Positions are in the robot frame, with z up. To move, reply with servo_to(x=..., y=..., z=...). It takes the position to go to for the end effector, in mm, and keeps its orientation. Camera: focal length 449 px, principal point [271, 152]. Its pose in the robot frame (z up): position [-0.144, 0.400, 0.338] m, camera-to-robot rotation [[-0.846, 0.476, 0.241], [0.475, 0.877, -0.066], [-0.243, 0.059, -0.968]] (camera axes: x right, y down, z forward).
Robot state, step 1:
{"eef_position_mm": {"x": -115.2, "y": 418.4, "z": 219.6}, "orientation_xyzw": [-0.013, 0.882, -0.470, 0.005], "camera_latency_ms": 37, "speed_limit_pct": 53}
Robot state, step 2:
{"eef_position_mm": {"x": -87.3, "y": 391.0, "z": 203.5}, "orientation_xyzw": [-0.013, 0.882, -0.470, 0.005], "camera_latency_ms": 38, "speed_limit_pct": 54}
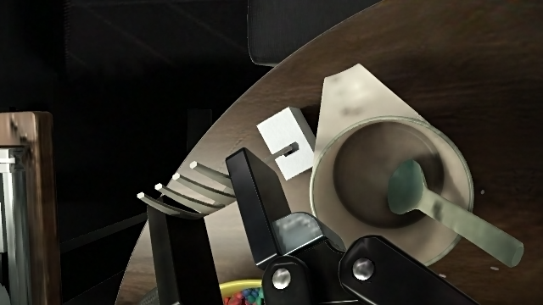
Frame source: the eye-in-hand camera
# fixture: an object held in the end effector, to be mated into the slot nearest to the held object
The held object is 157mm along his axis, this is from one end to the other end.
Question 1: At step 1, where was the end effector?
{"x": -115.2, "y": 418.4, "z": 219.6}

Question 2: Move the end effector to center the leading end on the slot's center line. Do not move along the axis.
servo_to(x=-84.7, y=390.1, z=203.5)
